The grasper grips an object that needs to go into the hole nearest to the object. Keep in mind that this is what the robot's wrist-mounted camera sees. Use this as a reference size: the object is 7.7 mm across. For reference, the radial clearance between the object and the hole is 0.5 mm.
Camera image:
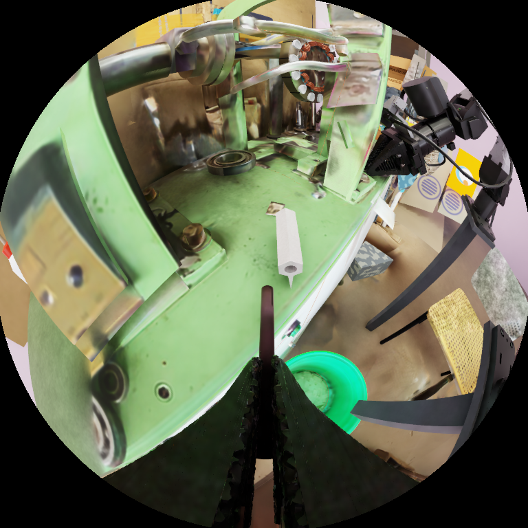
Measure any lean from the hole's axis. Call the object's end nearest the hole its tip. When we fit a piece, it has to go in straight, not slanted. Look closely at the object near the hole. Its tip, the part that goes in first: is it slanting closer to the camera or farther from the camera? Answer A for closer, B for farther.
B
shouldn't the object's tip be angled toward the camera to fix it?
yes
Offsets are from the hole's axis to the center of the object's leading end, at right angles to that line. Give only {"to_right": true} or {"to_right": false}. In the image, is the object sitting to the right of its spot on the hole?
{"to_right": false}
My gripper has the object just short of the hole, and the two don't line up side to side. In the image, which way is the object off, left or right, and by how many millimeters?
Left, 15.4 mm
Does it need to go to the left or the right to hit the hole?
right
